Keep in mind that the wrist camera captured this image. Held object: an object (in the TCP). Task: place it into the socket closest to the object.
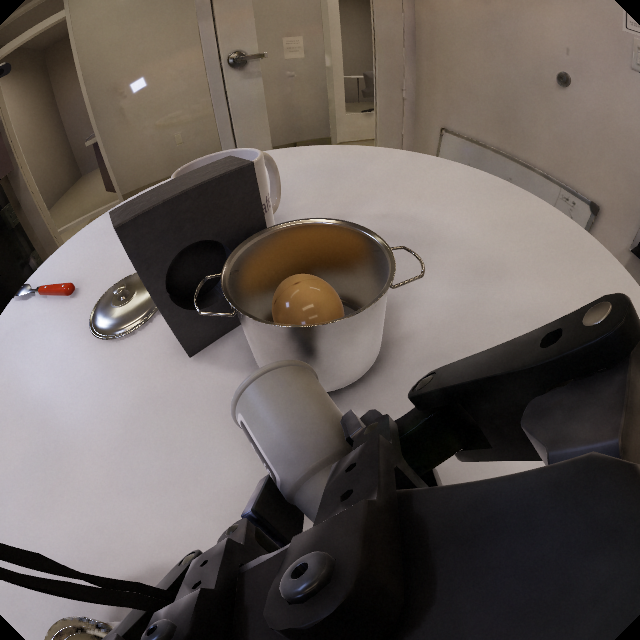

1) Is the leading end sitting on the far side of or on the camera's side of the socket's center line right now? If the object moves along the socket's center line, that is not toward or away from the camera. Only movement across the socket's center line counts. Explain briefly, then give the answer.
Leading end at (274, 395), socket at (202, 276)
Gap along the axis ≈ 86.7 mm
Pushed straight in, it lands at (201, 306)
Its miss has a component of 22.2 px away from the camera
Scale that way ≈ 1.22 px/mm
Offset = 22.2 / 1.22 = 18.2 mm
So: Far side
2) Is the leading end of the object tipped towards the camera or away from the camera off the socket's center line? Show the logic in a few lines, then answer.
If it were straight, the object would be seen about 61° from end-on
It's seen about 51° from end-on
Its back end leans 61 - 51 = 10° towards the camera, so its leading end points away from the camera
So: Away
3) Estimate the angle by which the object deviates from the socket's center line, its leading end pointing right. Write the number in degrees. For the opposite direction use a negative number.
+6
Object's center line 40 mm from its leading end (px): (315, 458)
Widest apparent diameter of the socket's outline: 77 px
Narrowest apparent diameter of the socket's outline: 62 px
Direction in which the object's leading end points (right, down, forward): [-0.52, -0.49, 0.70]
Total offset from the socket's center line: 21.9 mm
